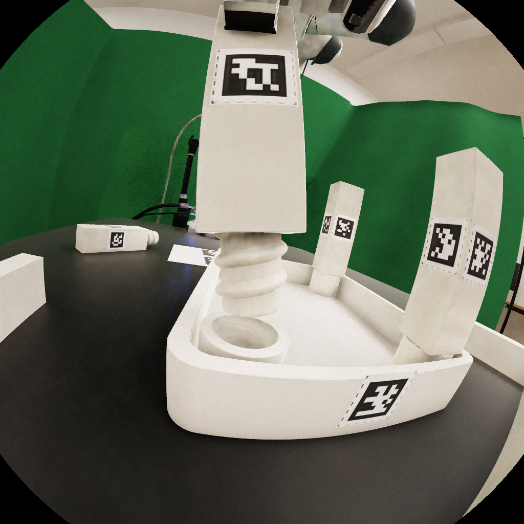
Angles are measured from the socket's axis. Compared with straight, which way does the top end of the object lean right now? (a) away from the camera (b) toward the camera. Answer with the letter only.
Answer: a
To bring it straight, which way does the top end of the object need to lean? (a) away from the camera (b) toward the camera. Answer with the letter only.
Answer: b
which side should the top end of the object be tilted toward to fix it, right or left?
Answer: right
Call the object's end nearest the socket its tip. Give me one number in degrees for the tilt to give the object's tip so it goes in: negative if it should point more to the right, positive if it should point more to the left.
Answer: +12°
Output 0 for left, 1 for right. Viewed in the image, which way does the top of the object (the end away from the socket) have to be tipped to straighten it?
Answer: 1
